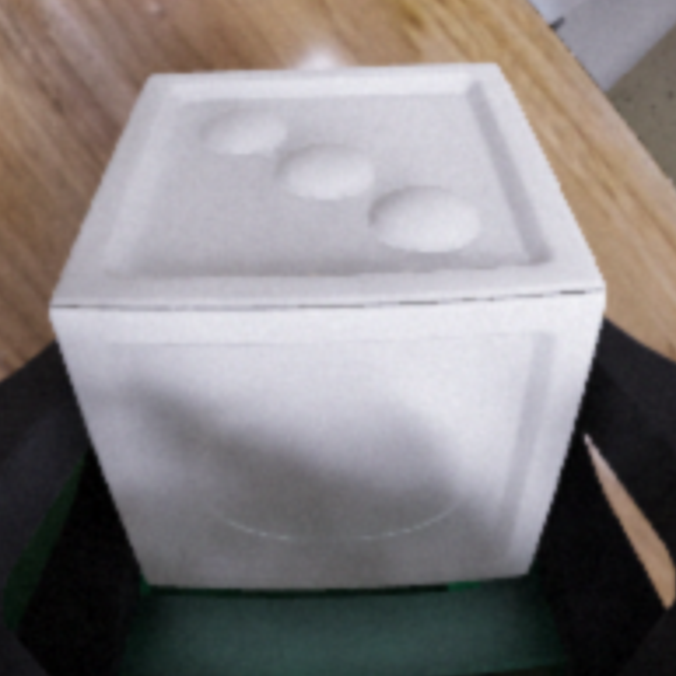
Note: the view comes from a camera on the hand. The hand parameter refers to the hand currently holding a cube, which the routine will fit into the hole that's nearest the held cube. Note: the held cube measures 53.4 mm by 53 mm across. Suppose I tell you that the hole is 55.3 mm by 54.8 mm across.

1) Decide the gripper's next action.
Swing the cube's tail end 8° away from the viewer, pivoting on its leading end. Shift the cube 0.76 cm to the left and 0.07 cm away from the viewer. Then guide it straight in.
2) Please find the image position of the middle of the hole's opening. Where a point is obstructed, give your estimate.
(287, 462)
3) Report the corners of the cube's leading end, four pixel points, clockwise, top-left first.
(189, 335), (474, 326), (530, 577), (145, 587)
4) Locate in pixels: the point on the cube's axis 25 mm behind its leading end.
(330, 334)
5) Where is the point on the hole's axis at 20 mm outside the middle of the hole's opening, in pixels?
(279, 367)
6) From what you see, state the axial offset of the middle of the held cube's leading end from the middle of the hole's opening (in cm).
0.38
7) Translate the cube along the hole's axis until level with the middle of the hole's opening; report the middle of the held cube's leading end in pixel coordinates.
(335, 462)
